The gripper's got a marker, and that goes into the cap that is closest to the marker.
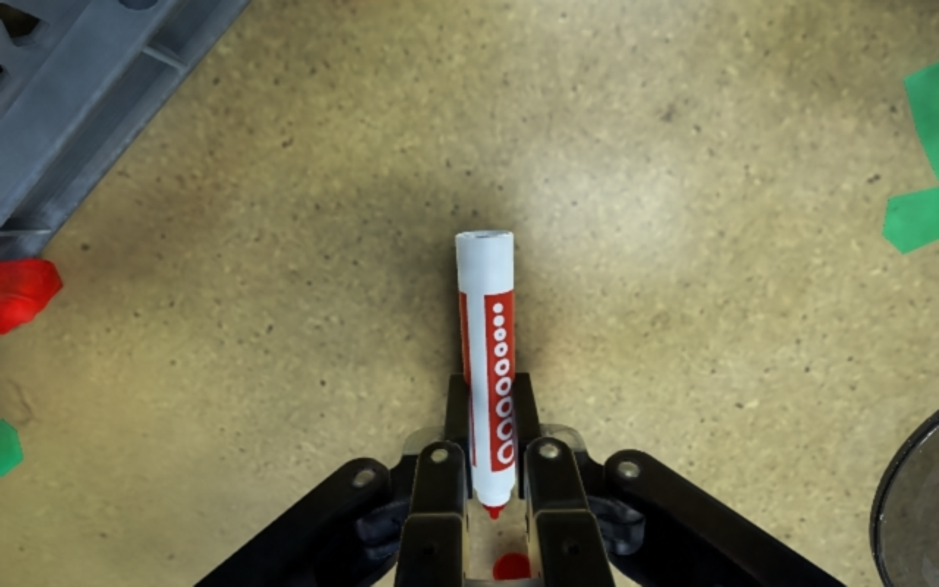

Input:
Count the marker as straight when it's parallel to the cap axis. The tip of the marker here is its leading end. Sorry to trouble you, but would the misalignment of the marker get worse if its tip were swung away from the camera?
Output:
Yes
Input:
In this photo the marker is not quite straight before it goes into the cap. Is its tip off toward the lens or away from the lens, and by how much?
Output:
Away from the lens, 5°
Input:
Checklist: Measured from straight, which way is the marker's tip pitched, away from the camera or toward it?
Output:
The tip is pitched 5° away from the camera.
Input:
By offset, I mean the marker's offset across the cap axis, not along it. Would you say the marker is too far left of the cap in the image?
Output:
Yes
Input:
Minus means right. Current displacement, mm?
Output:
3 mm
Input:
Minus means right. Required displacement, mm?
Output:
-3 mm
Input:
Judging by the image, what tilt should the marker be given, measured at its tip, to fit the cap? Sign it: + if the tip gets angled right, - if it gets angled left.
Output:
8°
